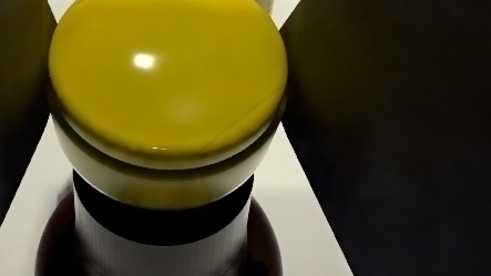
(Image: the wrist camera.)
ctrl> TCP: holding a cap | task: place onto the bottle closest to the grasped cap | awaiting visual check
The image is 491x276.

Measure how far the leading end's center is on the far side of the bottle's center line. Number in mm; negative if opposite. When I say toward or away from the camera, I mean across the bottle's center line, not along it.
5
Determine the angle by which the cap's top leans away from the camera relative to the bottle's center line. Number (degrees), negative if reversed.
-13
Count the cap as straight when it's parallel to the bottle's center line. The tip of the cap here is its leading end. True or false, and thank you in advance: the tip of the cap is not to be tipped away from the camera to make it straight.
True
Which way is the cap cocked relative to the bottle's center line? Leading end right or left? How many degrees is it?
left, 1°
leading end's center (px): (165, 100)
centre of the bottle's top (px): (163, 161)
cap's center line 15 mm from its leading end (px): (169, 46)
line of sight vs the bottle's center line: 41°
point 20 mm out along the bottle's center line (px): (167, 75)
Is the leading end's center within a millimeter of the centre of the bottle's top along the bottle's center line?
no
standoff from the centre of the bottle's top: 10 mm
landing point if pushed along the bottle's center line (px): (163, 138)
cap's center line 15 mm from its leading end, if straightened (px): (167, 32)
